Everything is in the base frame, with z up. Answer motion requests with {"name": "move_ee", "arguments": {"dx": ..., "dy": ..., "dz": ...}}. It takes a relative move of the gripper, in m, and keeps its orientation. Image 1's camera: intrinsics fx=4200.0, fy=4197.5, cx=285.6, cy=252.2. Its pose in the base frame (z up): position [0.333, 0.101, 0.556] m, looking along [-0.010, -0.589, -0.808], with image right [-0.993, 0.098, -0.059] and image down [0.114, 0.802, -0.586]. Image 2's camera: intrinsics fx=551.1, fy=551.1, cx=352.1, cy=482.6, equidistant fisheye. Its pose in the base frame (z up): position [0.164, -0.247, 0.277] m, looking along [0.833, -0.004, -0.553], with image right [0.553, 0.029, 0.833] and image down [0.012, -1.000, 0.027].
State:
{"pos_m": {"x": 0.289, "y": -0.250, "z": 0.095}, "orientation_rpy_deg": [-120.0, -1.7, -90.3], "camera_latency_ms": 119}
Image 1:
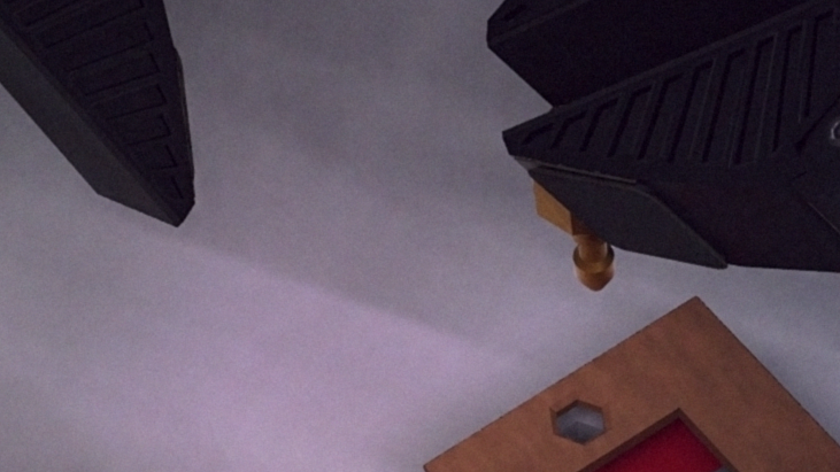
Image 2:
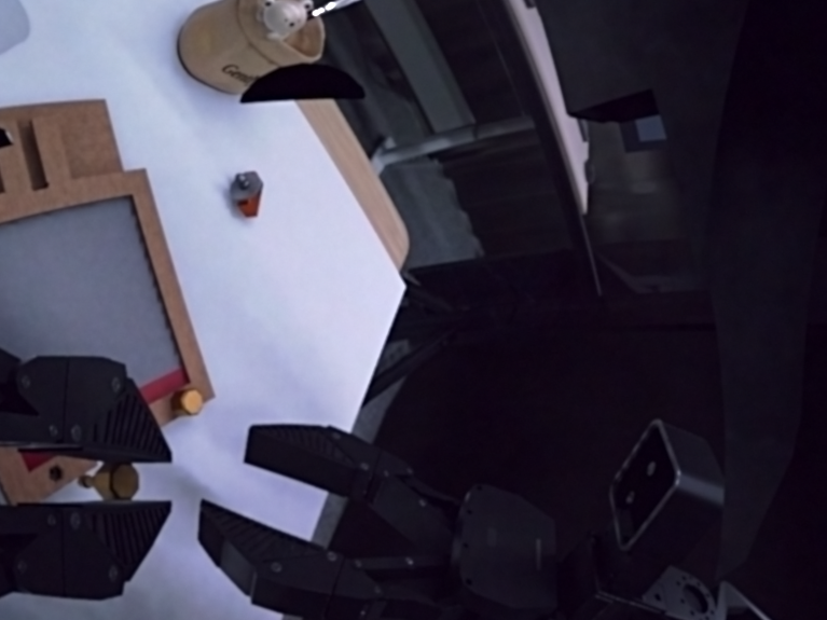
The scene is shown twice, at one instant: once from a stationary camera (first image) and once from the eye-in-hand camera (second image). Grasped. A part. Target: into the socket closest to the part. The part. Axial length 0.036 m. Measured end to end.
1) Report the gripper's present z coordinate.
0.095

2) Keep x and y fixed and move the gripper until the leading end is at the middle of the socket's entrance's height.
{"name": "move_ee", "arguments": {"dx": 0.000, "dy": 0.000, "dz": -0.030}}

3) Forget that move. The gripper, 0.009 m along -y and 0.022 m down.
{"name": "move_ee", "arguments": {"dx": 0.000, "dy": -0.009, "dz": -0.022}}
